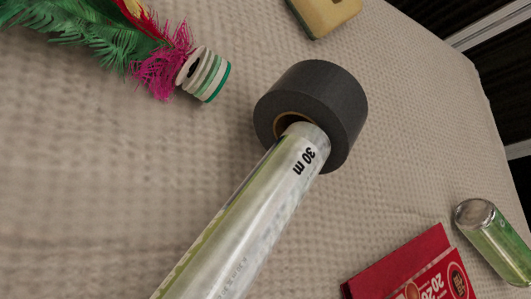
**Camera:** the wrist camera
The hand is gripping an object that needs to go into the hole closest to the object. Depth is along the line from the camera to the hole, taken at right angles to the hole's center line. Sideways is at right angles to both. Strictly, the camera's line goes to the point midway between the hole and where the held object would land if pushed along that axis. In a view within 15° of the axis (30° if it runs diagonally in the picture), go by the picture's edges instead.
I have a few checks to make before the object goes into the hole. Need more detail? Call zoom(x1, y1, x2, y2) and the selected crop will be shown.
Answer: zoom(140, 59, 380, 299)
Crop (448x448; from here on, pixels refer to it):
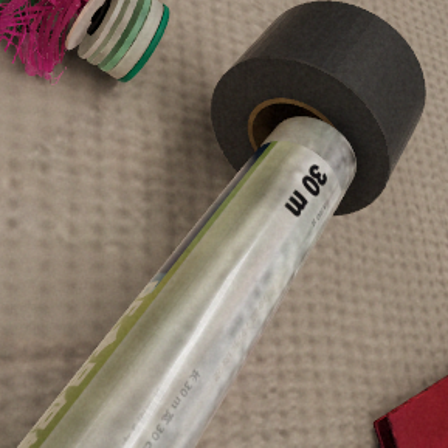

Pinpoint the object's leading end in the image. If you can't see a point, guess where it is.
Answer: (314, 153)

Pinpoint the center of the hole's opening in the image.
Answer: (294, 143)

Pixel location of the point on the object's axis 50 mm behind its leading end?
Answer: (256, 235)

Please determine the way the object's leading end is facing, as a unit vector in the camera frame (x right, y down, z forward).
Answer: [0.49, -0.60, 0.64]

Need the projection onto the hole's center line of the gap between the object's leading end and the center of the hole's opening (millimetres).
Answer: 1.6 mm

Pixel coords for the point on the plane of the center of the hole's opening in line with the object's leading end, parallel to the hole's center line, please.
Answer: (315, 150)
